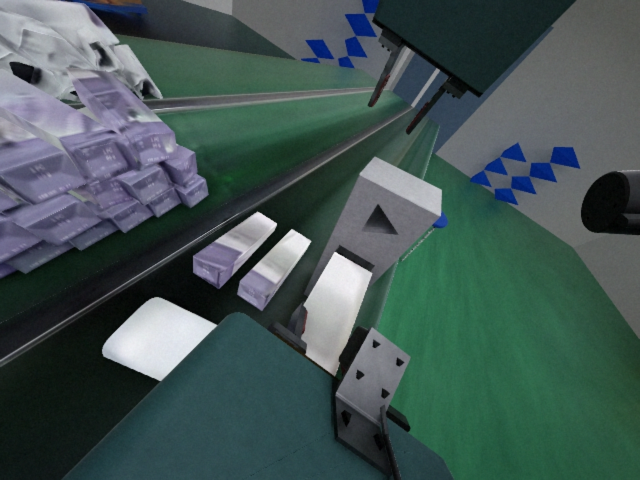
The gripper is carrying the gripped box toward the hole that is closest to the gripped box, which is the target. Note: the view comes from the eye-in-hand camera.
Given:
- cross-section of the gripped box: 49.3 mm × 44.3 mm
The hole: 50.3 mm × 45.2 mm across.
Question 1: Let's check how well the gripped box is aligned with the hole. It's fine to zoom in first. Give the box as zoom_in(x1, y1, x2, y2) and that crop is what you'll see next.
zoom_in(270, 210, 430, 370)
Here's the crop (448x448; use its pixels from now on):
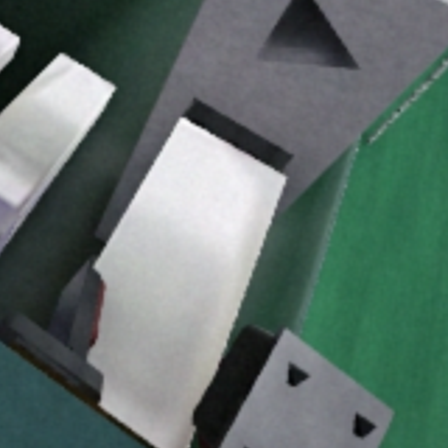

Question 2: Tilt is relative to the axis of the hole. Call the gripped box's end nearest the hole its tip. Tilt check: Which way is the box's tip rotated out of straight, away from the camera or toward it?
The tip is rotated 4° toward the camera.

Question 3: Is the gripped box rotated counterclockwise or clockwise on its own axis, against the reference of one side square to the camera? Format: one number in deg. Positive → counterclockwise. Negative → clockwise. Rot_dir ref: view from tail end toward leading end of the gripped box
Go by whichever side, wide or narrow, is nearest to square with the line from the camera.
-6

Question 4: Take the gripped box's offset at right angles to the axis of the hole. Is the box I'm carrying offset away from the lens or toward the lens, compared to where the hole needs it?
It's offset toward the lens.

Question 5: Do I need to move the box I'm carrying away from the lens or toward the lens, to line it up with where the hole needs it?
I need to move it away from the lens.

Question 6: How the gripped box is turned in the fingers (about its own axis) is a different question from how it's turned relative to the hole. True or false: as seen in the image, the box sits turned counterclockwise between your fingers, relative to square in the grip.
True

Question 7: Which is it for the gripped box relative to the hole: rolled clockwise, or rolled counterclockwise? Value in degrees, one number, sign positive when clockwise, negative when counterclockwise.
0

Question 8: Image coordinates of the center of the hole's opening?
[223, 153]

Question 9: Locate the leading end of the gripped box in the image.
[215, 172]

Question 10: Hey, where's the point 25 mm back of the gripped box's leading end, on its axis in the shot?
[194, 216]

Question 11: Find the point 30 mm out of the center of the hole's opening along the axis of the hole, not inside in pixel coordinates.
[199, 200]

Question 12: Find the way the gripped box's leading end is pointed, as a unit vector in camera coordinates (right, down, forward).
[0.45, -0.63, 0.63]

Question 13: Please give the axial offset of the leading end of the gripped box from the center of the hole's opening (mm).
14.7

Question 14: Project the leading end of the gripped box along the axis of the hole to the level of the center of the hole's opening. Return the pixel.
[226, 150]

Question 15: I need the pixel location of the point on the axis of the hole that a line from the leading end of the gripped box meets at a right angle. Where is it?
[212, 175]
